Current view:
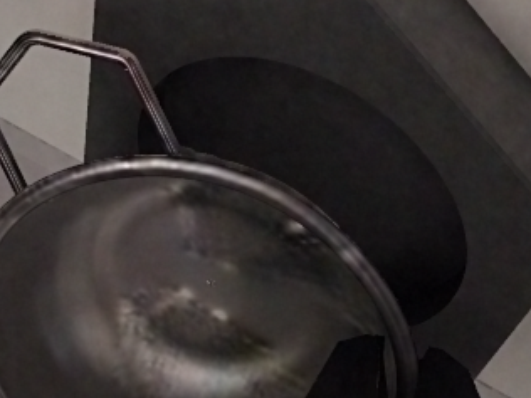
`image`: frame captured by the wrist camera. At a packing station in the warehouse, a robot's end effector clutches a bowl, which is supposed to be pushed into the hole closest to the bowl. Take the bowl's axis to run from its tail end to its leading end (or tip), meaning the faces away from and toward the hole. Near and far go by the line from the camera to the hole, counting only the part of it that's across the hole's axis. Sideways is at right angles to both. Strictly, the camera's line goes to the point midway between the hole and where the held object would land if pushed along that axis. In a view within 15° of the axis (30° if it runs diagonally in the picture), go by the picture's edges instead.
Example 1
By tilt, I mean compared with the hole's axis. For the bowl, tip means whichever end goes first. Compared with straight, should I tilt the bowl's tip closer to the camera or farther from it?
Closer to the camera.
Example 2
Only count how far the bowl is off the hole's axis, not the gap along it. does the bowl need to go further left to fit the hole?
no
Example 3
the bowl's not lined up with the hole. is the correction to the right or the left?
to the right
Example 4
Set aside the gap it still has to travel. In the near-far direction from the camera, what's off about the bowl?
It's too far from the camera.
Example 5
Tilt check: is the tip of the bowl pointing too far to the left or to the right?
left
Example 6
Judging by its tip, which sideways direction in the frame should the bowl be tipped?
Right
